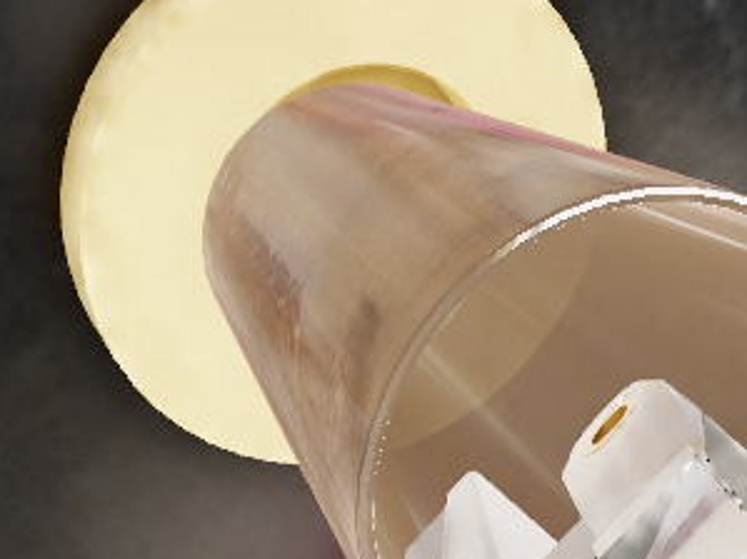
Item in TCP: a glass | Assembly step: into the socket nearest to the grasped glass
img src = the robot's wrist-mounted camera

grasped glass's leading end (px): (345, 227)
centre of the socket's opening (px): (364, 211)
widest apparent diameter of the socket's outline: 302 px
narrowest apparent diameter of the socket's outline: 262 px
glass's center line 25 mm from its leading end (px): (390, 265)
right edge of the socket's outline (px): (498, 189)
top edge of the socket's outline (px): (359, 63)
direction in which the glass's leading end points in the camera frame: [-0.36, -0.27, 0.89]
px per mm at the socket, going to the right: 5.3
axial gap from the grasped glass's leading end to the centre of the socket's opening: 4.1 mm
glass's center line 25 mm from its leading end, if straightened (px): (402, 276)
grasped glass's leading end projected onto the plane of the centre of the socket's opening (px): (336, 219)
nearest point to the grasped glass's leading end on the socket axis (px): (373, 218)

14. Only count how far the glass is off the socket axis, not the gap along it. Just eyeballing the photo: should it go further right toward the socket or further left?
It should go further right.

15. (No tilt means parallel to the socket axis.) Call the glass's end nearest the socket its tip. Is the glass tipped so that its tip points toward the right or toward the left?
Its tip points toward the right.

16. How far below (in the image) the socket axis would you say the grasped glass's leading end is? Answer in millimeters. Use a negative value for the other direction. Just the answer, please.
0.7

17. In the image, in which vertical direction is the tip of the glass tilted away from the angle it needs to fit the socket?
Down

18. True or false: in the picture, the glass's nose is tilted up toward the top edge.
False
